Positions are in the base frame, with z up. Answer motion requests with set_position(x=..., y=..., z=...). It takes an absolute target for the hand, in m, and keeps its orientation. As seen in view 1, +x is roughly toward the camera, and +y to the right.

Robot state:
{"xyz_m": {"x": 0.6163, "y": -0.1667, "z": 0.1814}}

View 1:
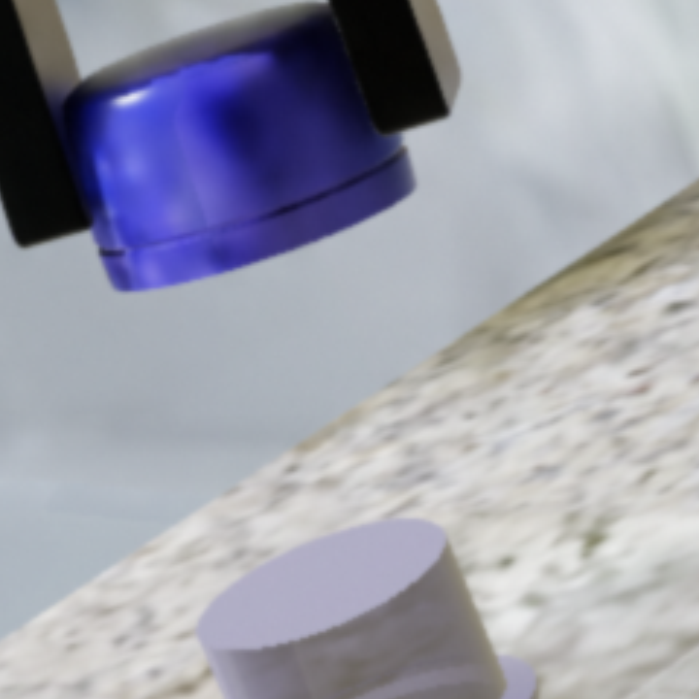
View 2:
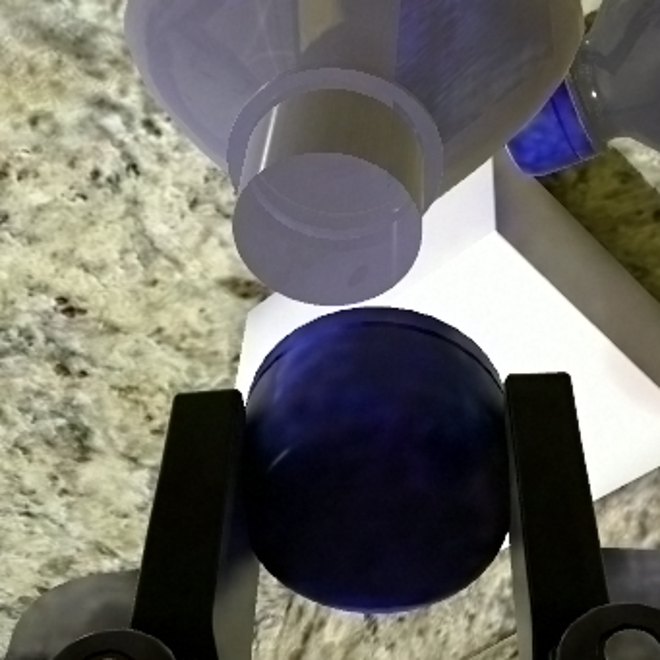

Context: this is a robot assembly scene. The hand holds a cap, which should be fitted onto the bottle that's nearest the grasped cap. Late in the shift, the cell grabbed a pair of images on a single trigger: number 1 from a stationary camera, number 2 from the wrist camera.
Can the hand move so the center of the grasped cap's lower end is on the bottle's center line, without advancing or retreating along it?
set_position(x=0.6145, y=-0.1746, z=0.1814)
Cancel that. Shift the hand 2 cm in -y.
set_position(x=0.6163, y=-0.1867, z=0.1814)
